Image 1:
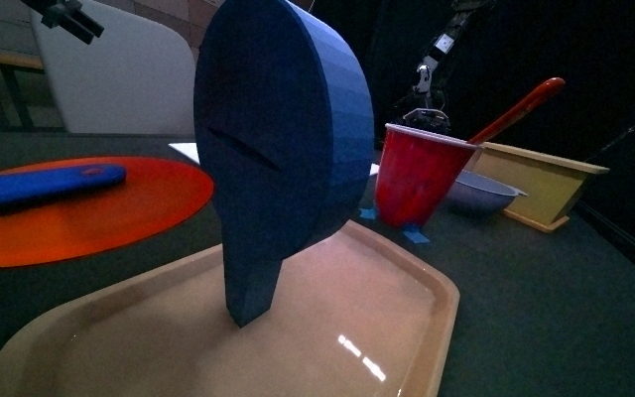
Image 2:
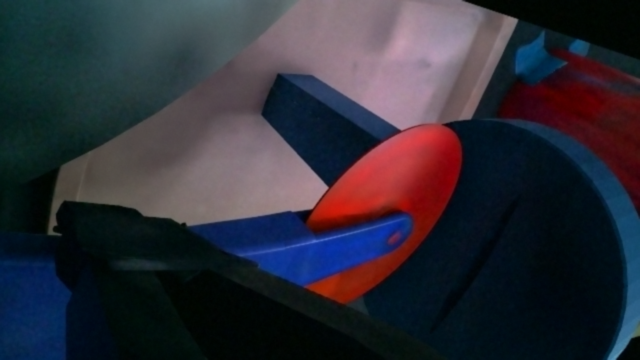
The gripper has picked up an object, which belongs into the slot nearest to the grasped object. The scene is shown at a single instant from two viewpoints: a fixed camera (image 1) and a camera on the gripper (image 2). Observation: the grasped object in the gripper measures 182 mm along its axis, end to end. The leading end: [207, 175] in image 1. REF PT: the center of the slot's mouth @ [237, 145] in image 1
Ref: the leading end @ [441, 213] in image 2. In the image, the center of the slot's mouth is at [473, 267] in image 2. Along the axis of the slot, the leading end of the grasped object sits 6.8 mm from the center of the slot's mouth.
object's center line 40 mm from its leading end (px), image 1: [46, 200]
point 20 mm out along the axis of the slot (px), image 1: [172, 146]
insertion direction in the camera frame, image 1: [0.68, -0.19, 0.71]
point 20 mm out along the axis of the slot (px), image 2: [437, 280]
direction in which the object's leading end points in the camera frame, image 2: [0.67, -0.03, 0.74]
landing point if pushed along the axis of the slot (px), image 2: [452, 210]
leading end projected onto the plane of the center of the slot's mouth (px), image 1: [224, 173]
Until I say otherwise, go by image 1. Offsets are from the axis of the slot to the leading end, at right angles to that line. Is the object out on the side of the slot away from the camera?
Yes
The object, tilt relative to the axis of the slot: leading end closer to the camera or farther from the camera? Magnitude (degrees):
closer, 1.8°
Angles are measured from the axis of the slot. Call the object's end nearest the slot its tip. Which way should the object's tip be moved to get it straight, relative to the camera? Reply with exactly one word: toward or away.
away
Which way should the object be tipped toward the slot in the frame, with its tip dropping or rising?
dropping
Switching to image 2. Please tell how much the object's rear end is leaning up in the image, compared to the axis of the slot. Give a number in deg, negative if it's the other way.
3.1
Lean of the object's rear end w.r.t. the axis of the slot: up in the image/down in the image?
up
